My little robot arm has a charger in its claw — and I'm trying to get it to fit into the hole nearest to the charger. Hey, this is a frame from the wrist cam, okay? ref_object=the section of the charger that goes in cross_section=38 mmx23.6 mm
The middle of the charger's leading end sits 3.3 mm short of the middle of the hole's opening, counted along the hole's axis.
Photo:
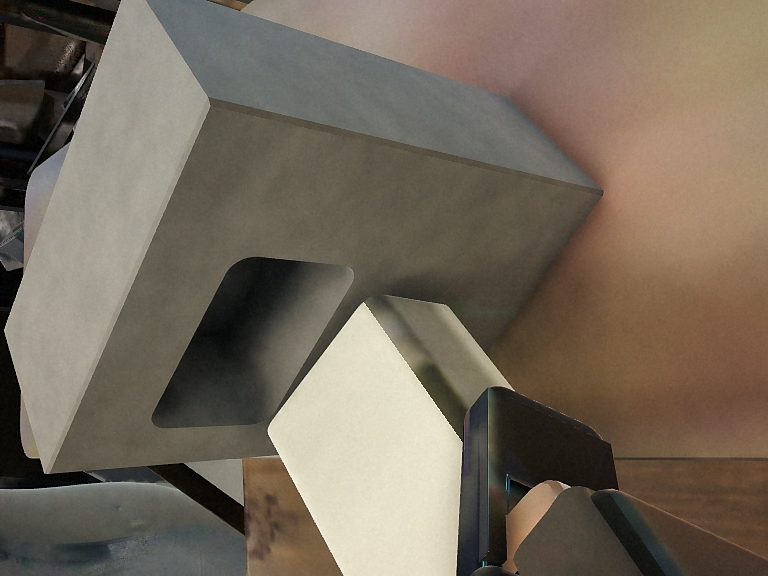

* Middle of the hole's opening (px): (252, 349)
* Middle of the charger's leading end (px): (356, 369)
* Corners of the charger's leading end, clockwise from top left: (366, 288), (453, 302), (349, 435), (258, 436)
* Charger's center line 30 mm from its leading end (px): (438, 497)
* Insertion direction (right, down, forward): [-0.46, -0.66, 0.59]
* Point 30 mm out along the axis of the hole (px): (325, 488)
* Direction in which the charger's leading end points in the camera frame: [-0.48, -0.66, 0.57]
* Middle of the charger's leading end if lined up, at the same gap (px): (259, 362)
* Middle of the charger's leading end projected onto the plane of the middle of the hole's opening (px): (349, 356)
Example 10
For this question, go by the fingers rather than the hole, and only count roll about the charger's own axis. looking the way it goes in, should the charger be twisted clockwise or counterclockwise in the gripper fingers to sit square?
counterclockwise
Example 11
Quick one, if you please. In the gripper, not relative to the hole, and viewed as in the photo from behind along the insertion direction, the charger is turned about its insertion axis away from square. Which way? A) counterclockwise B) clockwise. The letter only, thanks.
B
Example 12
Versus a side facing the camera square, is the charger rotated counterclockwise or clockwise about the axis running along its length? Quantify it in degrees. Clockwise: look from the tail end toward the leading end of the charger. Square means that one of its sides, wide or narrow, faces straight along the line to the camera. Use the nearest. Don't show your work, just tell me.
Counterclockwise, 35°
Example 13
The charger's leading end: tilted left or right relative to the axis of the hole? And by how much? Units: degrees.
Left, 1°
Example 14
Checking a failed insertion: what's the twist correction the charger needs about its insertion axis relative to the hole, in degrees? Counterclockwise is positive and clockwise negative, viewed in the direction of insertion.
6°
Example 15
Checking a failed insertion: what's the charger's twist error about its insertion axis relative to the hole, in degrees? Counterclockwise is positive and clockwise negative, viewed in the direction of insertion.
-6°
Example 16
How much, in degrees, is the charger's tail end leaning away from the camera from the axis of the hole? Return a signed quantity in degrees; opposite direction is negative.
1
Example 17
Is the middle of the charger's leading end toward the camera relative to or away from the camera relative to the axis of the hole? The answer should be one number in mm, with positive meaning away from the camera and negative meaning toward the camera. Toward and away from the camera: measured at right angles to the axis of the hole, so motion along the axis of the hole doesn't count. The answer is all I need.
17.1
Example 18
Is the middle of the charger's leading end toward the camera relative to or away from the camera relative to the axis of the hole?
Away
